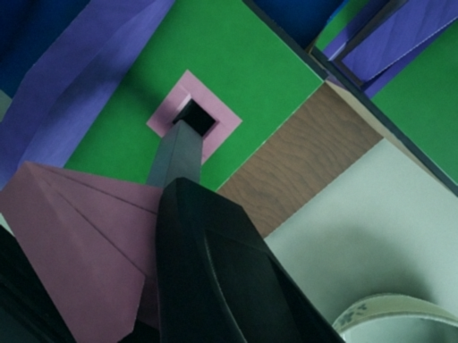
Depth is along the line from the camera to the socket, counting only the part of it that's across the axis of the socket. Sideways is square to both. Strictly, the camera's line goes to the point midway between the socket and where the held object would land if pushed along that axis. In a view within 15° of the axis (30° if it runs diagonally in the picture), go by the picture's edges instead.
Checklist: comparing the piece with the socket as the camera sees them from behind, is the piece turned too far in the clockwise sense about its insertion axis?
Yes
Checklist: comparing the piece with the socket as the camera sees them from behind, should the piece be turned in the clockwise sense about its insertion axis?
No
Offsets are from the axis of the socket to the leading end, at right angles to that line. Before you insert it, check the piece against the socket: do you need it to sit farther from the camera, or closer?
Closer
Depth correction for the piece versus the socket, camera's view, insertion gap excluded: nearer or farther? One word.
nearer
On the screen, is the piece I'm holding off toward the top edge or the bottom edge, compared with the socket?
bottom
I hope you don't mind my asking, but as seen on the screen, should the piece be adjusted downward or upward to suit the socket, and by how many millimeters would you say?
Upward, 2 mm
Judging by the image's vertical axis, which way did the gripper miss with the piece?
Down
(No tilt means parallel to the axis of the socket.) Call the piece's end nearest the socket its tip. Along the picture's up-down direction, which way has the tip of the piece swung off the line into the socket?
Upward
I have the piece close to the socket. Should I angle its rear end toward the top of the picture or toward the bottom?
Top
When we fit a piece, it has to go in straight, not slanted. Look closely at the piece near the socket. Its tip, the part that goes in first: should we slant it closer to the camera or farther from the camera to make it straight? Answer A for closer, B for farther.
A
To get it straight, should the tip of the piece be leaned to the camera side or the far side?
Lean it 5° to the camera side.
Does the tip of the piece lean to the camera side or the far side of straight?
It leans to the far side, by 5°.
